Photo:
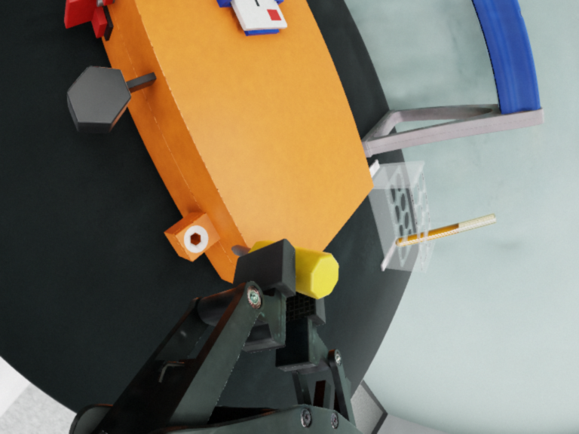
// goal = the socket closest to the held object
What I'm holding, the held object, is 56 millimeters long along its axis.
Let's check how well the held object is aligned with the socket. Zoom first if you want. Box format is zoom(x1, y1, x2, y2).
zoom(180, 190, 280, 290)
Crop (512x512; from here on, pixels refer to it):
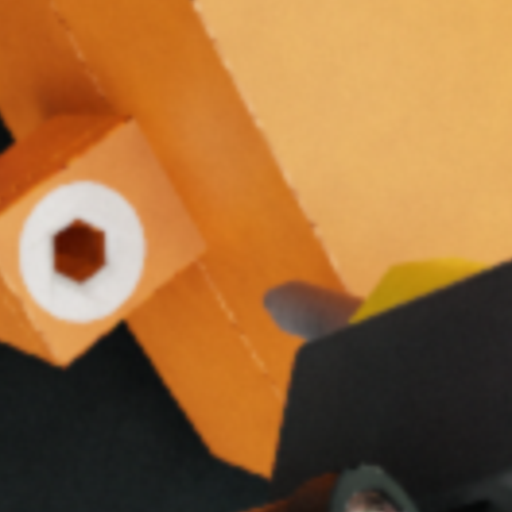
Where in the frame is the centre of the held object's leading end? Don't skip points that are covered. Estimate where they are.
(272, 299)
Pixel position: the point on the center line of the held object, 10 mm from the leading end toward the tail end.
(331, 318)
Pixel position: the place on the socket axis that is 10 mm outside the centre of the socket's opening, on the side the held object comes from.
(124, 261)
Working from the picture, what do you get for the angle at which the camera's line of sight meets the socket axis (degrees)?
26
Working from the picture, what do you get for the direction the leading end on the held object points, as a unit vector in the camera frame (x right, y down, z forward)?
[-0.68, -0.07, 0.73]
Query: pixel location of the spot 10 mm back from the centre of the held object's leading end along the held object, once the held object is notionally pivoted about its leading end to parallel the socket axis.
(336, 313)
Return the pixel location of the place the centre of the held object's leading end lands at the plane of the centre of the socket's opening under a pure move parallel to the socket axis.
(134, 268)
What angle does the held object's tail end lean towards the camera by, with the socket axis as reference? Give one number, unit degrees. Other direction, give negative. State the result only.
2
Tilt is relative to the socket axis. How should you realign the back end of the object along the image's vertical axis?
Tilt it up
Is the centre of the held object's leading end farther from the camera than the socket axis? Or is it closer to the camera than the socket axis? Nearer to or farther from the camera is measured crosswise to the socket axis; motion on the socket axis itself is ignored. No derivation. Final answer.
farther
